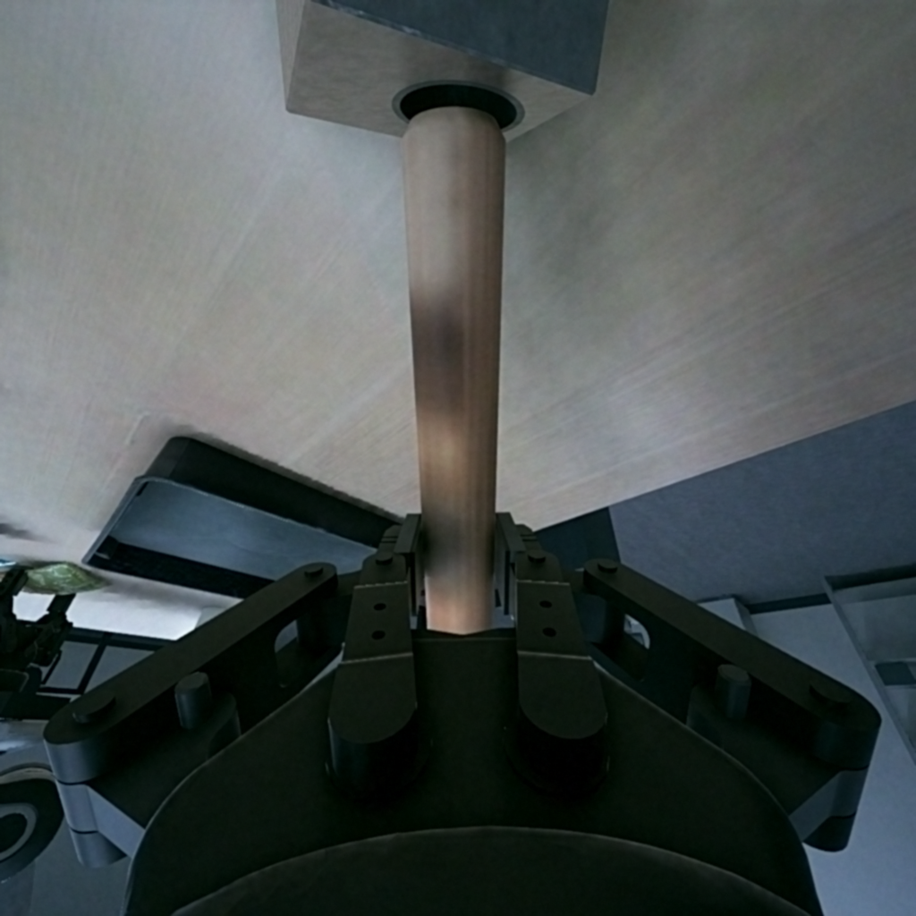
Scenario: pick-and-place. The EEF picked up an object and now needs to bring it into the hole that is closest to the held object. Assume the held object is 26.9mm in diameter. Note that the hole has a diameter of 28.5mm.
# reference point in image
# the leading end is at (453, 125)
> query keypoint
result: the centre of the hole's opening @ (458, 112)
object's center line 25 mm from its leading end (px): (454, 238)
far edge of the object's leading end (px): (452, 142)
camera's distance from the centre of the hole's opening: 12.8 cm
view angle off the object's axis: 72°
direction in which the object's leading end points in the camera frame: [-0.01, -0.92, -0.39]
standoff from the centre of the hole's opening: 1.7 mm
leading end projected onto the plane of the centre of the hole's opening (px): (453, 117)
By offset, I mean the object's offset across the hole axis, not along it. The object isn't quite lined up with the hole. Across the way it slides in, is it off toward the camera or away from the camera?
away
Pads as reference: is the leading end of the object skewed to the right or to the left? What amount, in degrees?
0°
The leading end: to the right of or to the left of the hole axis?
left
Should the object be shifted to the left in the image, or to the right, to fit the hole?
It should be shifted to the right.
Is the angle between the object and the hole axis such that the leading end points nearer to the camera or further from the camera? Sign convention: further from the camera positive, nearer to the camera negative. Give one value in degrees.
0
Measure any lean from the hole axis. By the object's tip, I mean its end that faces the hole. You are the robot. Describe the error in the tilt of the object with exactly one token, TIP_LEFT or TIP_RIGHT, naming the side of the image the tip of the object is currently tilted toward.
TIP_LEFT
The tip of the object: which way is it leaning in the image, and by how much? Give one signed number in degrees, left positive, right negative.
4°
